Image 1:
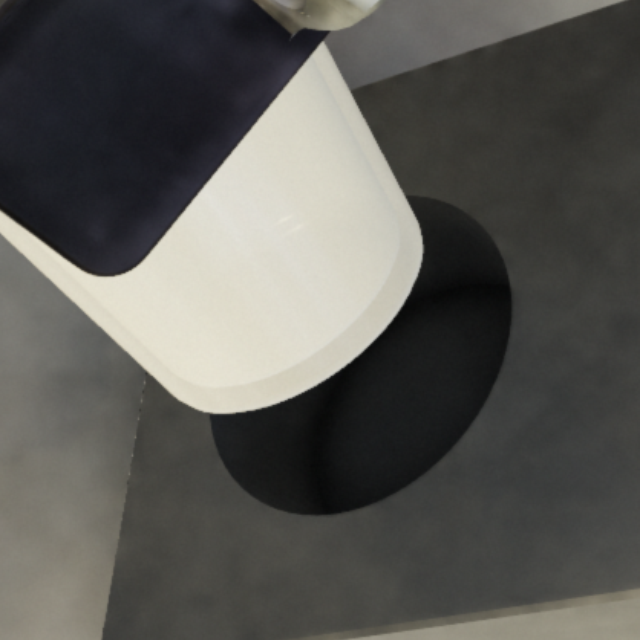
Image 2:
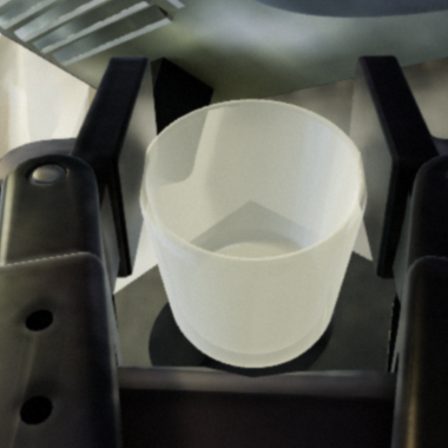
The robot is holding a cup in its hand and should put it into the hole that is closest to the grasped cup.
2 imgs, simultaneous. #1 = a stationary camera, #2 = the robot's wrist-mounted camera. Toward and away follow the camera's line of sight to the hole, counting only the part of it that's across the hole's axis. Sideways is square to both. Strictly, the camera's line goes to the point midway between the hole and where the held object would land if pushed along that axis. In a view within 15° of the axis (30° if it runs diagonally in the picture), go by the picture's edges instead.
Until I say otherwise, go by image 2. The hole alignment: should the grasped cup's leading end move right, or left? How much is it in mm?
4 mm left

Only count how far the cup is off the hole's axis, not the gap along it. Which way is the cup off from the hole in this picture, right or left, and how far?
Right, 4 mm

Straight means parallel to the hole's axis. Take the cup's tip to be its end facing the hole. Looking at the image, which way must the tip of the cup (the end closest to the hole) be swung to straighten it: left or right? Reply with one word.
right

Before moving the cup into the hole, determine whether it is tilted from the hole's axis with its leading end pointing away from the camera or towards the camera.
away
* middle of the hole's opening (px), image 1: (353, 346)
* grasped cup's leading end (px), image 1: (303, 313)
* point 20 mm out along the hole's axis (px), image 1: (251, 264)
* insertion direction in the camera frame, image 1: [0.43, 0.46, 0.78]
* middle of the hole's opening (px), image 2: (239, 323)
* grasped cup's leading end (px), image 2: (251, 299)
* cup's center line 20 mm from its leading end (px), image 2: (251, 239)
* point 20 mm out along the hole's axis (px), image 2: (214, 252)
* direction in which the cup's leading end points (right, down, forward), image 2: [0.05, 0.71, 0.71]
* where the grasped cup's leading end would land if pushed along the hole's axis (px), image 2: (258, 318)
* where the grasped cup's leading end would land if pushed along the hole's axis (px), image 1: (330, 335)

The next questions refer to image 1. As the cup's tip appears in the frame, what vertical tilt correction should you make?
Tip tilted up

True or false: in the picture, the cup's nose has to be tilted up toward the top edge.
True
